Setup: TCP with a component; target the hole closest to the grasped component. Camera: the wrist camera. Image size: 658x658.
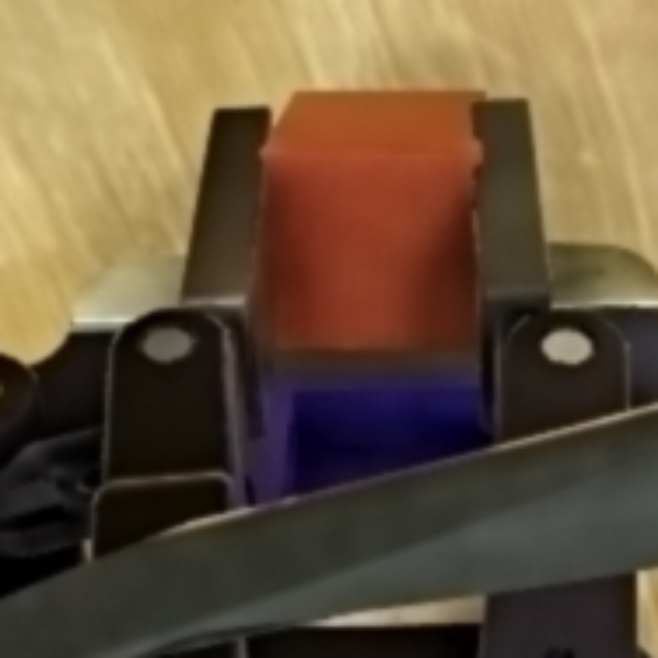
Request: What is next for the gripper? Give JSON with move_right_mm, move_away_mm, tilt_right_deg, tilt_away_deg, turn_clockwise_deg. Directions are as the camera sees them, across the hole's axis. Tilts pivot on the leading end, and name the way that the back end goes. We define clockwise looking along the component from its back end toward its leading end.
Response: {"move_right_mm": 0.0, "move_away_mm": 2.6, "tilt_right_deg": -1, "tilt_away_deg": -8, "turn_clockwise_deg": -5}

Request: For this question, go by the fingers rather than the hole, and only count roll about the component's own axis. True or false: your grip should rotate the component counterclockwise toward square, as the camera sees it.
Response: True

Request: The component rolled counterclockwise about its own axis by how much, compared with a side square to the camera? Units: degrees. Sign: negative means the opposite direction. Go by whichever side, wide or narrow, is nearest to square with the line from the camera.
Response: -6
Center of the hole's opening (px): (392, 452)
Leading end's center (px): (386, 306)
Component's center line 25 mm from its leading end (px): (380, 119)
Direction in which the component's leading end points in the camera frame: [0.04, 0.91, 0.41]
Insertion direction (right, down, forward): [0.06, 0.84, 0.54]
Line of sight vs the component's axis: 65 deg
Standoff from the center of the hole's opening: 26.1 mm
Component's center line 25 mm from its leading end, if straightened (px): (378, 130)
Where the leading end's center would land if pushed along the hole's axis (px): (392, 464)
